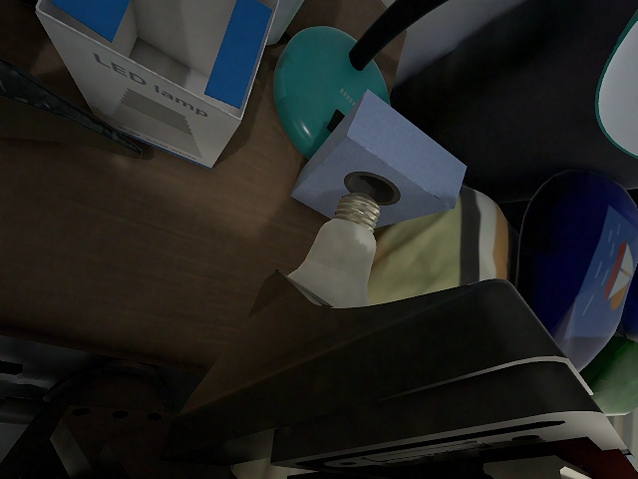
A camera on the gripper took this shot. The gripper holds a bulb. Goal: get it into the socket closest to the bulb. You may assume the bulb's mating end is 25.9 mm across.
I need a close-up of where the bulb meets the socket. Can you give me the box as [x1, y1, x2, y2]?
[220, 110, 470, 360]
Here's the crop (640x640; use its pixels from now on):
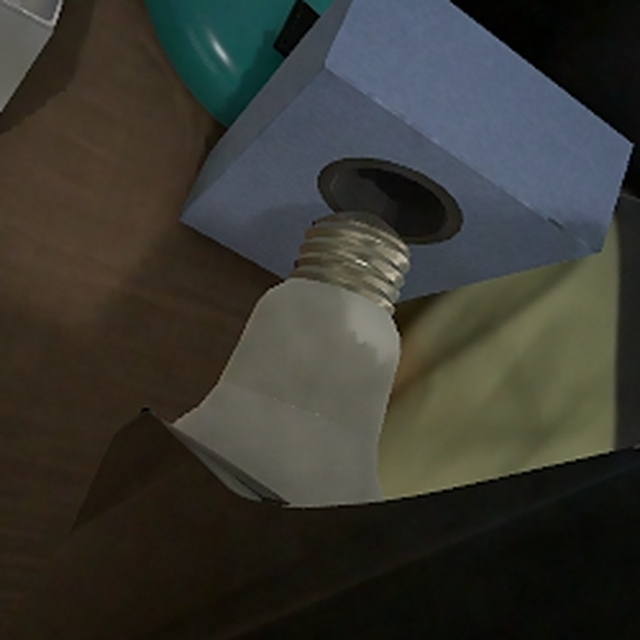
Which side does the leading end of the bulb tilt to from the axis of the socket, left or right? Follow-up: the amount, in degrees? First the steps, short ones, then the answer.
Leading end at [368, 219]
50 mm back along its center line: [295, 415]
If it were straight, that would be at [289, 411]
The difference has a component of 7.2 px right
At about 4.5 px/mm, that's 7.2 / 4.5 = 1.6 mm
Its rear end leans asin(1.6 / 50) = 2° that way, so its leading end points left
So: Left, 2°
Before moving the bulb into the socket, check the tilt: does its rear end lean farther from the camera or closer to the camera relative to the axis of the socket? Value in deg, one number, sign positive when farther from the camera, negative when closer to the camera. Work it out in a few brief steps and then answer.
If it were straight, the bulb would be seen about 63° from end-on
It's seen about 69° from end-on
Its rear end leans 69 - 63 = 6° farther from the camera, so its leading end points closer to the camera
So: 6
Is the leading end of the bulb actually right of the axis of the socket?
No
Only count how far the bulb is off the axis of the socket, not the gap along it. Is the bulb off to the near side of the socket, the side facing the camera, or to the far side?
near
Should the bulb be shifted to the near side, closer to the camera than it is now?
No
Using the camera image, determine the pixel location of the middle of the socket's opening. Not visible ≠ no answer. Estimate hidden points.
[387, 204]
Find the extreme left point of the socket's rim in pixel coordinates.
[330, 183]
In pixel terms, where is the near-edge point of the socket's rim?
[400, 174]
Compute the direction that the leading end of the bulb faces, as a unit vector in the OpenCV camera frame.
[0.36, -0.92, 0.14]
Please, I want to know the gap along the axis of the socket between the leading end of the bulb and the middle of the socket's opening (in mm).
9.7 mm
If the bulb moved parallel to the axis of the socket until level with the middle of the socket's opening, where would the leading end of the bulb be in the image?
[382, 185]
